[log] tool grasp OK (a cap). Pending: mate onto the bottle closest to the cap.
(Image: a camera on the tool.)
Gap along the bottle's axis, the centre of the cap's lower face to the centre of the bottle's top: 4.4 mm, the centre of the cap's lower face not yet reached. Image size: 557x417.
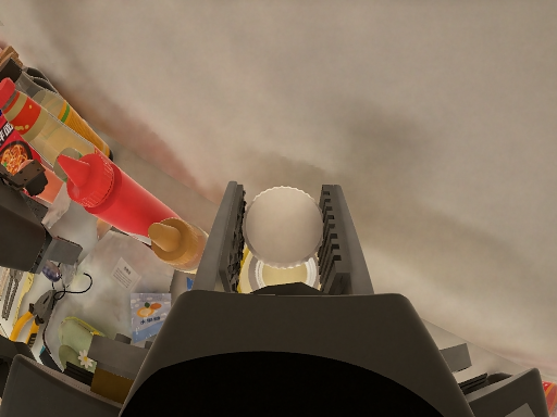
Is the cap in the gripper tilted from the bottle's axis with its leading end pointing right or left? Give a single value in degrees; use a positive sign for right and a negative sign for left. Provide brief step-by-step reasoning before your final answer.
Leading end at [282, 232]
10 mm back along its center line: [283, 227]
If it were straight, that would be at [284, 226]
The difference has a component of 0.3 px left
At about 2.7 px/mm, that's 0.3 / 2.7 = 0.1 mm
Its back end leans asin(0.1 / 10) = 1° that way, so its leading end points right
So: 1
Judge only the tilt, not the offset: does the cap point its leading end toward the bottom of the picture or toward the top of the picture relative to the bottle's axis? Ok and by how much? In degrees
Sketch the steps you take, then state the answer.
Leading end at [282, 232]
10 mm back along its center line: [283, 227]
If it were straight, that would be at [284, 226]
The difference has a component of 1.0 px toward the bottom of the picture
At about 2.62 px/mm, that's 1.0 / 2.62 = 0.4 mm
Its back end leans asin(0.4 / 10) = 2° that way, so its leading end points toward the top of the picture
So: 2° up
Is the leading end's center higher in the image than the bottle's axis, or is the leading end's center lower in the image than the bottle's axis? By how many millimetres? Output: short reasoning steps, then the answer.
Leading end at [282, 232], bottle at [286, 271]
Gap along the axis ≈ 4.4 mm
Pushed straight on, it lands at [282, 234]
Its miss has a component of 37.4 px toward the top of the picture
Scale that way ≈ 2.35 px/mm
Offset = 37.4 / 2.35 = 15.9 mm
So: 15.9 mm higher
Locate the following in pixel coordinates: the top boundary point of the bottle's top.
[286, 242]
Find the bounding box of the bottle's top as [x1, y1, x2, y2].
[255, 242, 316, 301]
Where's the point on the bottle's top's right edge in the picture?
[316, 271]
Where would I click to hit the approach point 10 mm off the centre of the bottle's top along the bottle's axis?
[288, 270]
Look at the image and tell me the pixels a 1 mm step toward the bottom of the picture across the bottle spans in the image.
2.4
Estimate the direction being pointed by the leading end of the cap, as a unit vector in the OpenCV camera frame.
[-0.02, 0.27, 0.96]
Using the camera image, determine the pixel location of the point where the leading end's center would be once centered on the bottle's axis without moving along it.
[287, 271]
